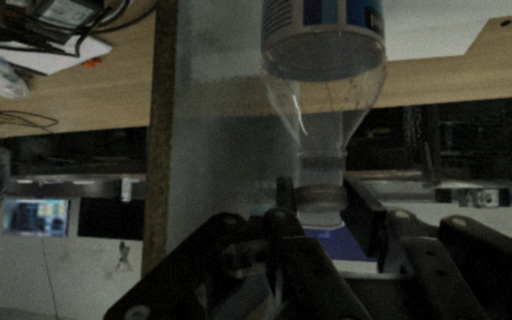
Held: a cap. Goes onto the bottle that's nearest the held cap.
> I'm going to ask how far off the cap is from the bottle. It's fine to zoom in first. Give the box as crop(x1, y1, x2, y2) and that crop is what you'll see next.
crop(280, 140, 380, 240)
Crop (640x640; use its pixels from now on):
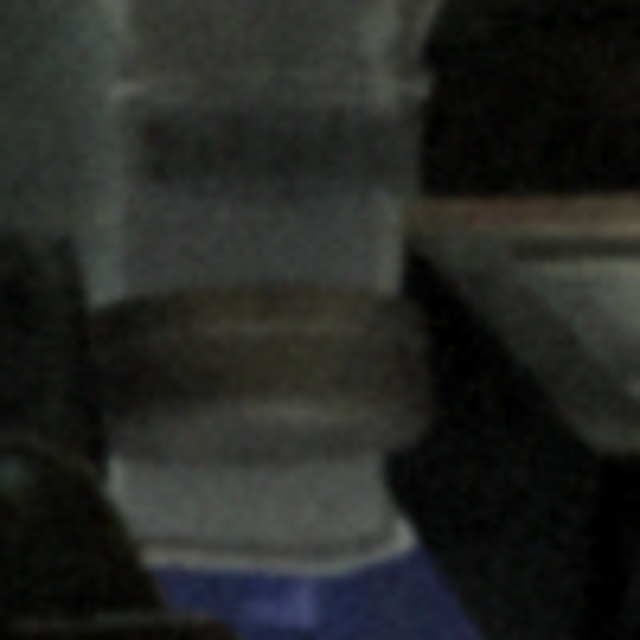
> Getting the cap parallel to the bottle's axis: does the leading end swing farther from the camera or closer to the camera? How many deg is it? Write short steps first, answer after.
If it were straight, the cap would be seen about 88° from end-on
It's seen about 79° from end-on
Its back end leans 88 - 79 = 9° closer to the camera, so its leading end points farther from the camera
So: 9 deg closer
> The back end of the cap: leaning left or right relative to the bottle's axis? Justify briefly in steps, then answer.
Leading end at (246, 320)
10 mm back along its center line: (254, 451)
If it were straight, that would be at (247, 453)
The difference has a component of 7.2 px right
At about 13.51 px/mm, that's 7.2 / 13.51 = 0.5 mm
Its back end leans asin(0.5 / 10) = 3° that way, so its leading end points left
So: right
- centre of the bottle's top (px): (266, 193)
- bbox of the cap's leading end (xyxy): [73, 282, 425, 353]
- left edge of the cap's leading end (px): (73, 327)
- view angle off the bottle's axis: 84 deg
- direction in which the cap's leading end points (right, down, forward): [-0.01, -0.96, 0.29]
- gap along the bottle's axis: 10.8 mm
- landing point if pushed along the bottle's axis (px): (246, 180)
